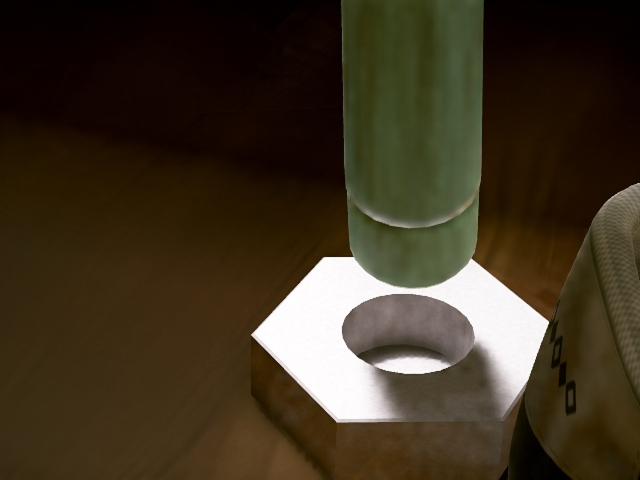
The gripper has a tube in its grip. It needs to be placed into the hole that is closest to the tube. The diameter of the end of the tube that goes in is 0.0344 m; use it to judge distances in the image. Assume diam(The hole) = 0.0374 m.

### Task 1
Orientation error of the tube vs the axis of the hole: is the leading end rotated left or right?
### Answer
Right
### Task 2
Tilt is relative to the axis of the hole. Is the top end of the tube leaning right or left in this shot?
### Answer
Left.
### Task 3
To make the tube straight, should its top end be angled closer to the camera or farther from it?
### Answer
It should be angled farther from the camera.
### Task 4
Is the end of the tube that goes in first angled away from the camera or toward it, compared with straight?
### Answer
away
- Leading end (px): [412, 243]
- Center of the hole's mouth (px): [408, 332]
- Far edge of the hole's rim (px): [410, 293]
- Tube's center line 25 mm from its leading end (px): [412, 180]
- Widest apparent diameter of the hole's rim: 134 px
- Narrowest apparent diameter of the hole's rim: 80 px
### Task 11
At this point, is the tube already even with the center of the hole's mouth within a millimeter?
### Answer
No
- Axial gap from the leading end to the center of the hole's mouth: 30 mm
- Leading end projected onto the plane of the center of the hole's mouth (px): [406, 332]
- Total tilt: 15°
